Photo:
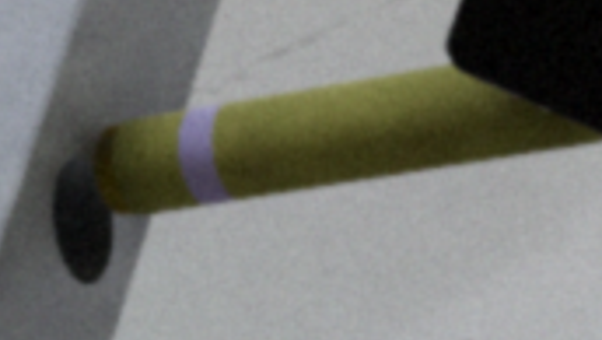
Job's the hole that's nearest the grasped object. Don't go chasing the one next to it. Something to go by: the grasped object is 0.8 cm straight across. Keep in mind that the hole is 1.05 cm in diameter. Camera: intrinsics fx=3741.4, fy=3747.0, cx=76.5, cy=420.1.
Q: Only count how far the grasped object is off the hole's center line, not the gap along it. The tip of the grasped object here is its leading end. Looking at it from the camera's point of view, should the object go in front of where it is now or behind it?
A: front
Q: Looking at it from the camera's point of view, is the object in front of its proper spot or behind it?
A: behind
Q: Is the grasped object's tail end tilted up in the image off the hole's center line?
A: Yes
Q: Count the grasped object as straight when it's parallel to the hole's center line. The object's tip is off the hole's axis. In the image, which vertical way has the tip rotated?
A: Down
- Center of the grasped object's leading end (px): (113, 171)
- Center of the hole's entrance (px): (83, 220)
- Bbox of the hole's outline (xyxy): [52, 156, 112, 284]
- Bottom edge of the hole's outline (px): (91, 284)
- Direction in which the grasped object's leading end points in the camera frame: [-0.87, 0.11, 0.48]
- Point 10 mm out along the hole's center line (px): (194, 206)
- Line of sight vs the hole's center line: 63 deg
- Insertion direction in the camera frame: [-0.88, 0.08, 0.47]
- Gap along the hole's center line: 0.5 mm
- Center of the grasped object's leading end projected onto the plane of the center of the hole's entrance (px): (107, 172)
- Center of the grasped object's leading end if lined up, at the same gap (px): (88, 219)
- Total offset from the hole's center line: 6.5 mm
